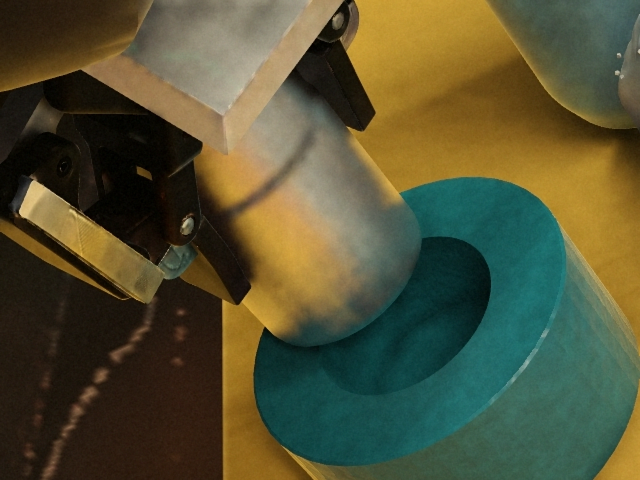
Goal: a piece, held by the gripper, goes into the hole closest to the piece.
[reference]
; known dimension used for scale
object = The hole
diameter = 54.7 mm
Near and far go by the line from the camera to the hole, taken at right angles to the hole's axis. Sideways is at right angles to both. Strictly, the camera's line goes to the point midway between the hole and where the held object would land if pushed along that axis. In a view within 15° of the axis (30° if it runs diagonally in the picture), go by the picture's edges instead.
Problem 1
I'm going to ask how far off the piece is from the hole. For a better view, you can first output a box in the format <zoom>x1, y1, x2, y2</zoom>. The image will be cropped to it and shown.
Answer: <zoom>190, 90, 580, 480</zoom>
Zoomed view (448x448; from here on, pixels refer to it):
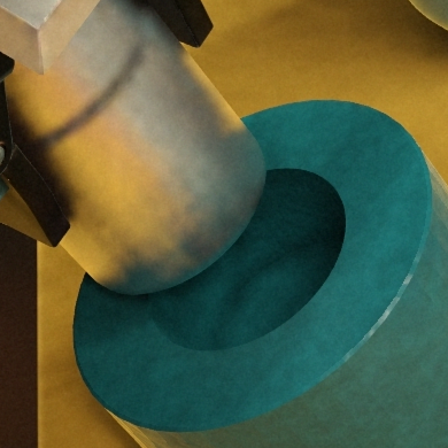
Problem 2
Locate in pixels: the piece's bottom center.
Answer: (184, 220)
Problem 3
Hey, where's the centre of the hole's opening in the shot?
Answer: (245, 257)
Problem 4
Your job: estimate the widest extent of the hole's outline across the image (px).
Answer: 225
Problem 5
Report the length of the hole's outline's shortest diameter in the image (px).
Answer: 145
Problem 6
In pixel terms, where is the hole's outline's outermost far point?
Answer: (199, 203)
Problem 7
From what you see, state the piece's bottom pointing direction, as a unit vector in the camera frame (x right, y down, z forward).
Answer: [0.56, 0.64, 0.53]
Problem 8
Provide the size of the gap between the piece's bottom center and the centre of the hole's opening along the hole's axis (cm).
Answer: 0.22
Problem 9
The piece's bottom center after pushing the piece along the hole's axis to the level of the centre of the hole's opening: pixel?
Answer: (188, 225)
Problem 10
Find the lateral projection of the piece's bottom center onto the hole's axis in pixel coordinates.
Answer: (240, 252)
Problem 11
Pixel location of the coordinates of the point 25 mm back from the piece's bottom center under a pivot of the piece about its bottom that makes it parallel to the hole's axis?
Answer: (132, 158)
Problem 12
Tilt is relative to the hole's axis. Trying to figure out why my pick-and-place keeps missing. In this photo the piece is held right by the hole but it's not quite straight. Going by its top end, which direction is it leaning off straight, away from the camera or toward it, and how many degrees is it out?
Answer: Away from the camera, 5°
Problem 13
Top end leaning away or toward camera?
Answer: away
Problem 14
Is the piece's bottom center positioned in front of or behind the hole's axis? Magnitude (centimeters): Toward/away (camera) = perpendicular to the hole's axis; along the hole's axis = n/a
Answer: 2.34 cm behind
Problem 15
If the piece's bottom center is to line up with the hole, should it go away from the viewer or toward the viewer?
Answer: Toward
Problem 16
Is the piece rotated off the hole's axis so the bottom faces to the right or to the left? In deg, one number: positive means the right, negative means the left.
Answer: 1
